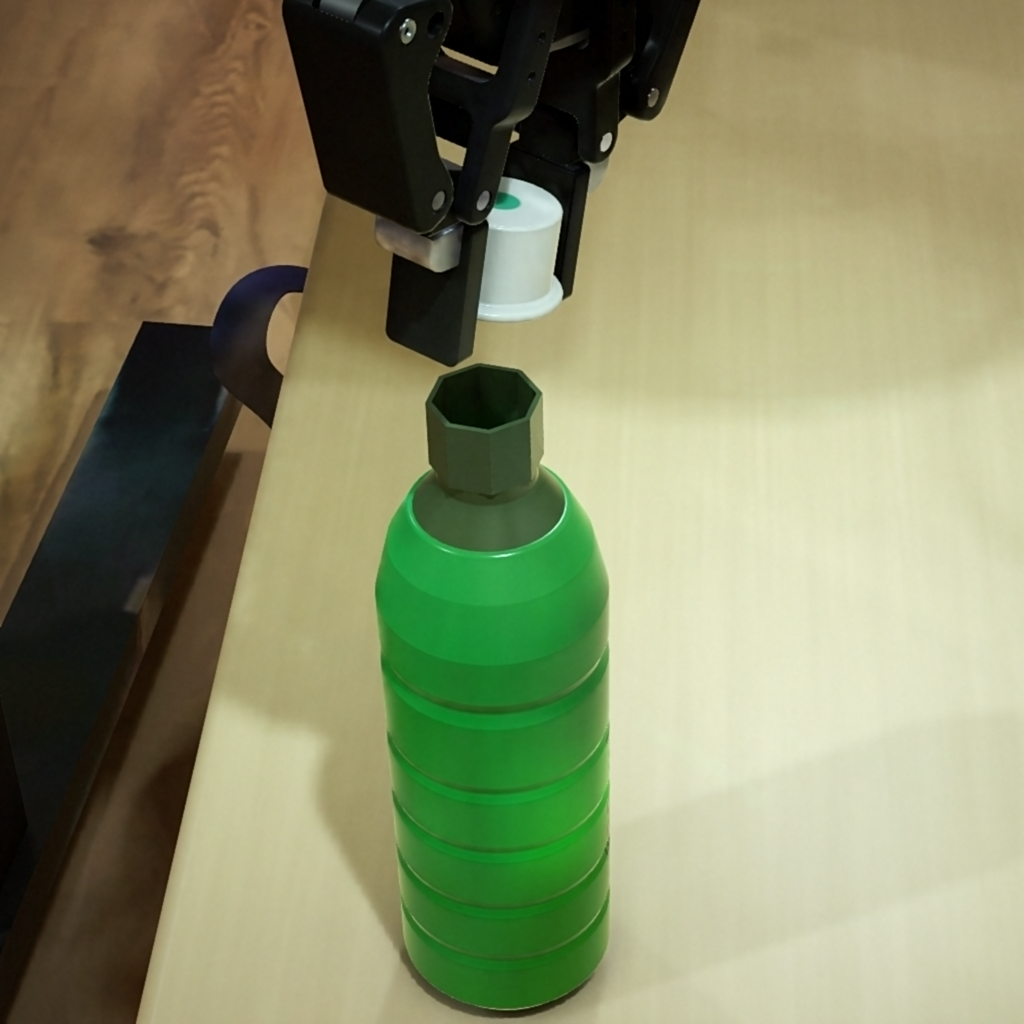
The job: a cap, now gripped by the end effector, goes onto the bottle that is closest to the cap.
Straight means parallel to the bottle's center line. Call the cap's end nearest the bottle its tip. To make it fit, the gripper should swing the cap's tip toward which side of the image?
Right

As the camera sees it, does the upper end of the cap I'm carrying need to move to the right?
No

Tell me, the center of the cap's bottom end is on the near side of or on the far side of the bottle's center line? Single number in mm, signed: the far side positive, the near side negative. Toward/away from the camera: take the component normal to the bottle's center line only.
-1.5

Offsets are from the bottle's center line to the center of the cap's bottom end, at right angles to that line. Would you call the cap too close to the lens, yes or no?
Yes

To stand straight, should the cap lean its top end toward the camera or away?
toward

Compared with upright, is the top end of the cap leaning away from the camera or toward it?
away
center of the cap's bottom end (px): [487, 289]
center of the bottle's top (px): [483, 397]
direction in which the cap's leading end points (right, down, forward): [-0.13, 0.85, 0.51]

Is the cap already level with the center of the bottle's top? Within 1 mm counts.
no
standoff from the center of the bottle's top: 33.8 mm
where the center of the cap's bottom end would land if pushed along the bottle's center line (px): [491, 401]
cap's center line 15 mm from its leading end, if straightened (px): [485, 237]
